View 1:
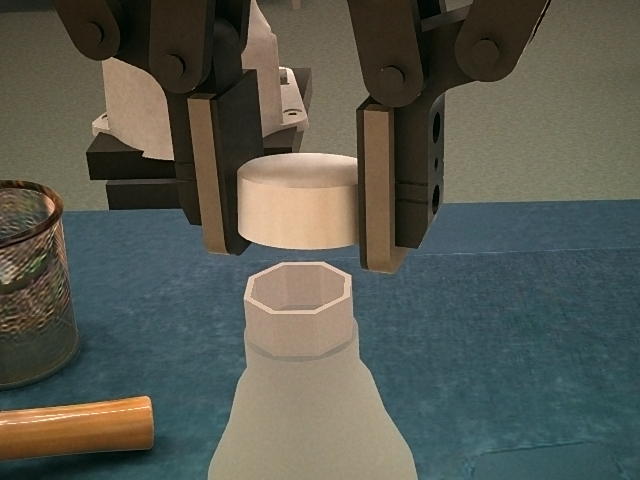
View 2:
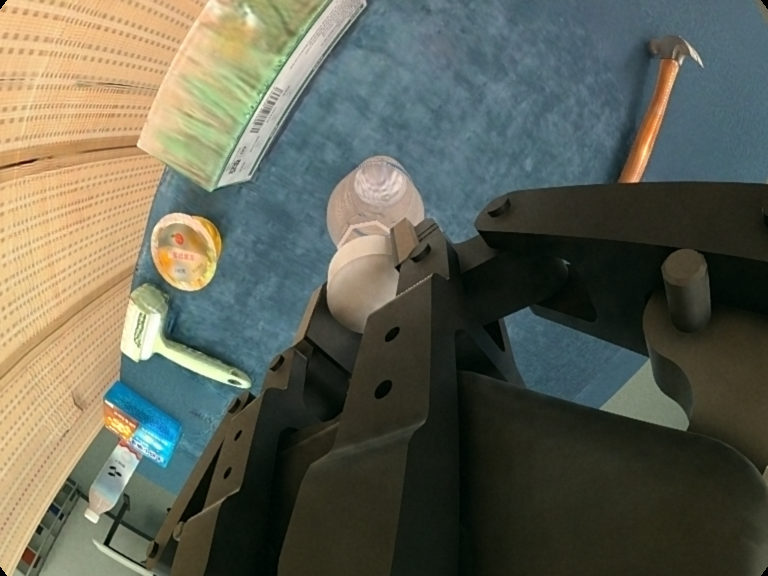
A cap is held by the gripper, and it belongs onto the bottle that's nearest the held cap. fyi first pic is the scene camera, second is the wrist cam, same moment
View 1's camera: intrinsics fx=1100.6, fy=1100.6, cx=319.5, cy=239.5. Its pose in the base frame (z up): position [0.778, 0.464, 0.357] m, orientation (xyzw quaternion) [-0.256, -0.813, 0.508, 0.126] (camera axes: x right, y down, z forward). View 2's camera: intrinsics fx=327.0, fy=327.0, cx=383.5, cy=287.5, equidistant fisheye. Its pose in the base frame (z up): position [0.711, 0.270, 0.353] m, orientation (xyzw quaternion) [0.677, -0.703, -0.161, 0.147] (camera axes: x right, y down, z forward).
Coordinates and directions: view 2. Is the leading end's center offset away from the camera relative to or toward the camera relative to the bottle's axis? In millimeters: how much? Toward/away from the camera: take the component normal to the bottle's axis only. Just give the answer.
3.9 mm away
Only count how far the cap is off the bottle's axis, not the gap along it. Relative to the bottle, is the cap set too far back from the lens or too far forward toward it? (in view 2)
Too far back from the lens, 3.9 mm.
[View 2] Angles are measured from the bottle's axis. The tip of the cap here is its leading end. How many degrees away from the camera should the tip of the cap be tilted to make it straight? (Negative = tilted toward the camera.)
7.3°
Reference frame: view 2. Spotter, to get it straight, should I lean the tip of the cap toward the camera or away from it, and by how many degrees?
Away from the camera, 7.3°
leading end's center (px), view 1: (307, 228)
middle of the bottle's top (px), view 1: (298, 286)
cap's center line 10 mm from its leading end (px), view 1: (307, 184)
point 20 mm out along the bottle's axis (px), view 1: (292, 205)
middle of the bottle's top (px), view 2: (369, 252)
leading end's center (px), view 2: (372, 275)
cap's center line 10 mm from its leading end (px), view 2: (375, 292)
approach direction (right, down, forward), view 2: [0.01, -0.43, 0.90]
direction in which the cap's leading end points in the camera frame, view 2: [-0.11, -0.55, 0.83]
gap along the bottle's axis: 12.6 mm
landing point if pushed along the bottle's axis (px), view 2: (374, 262)
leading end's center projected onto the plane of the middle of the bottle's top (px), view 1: (310, 278)
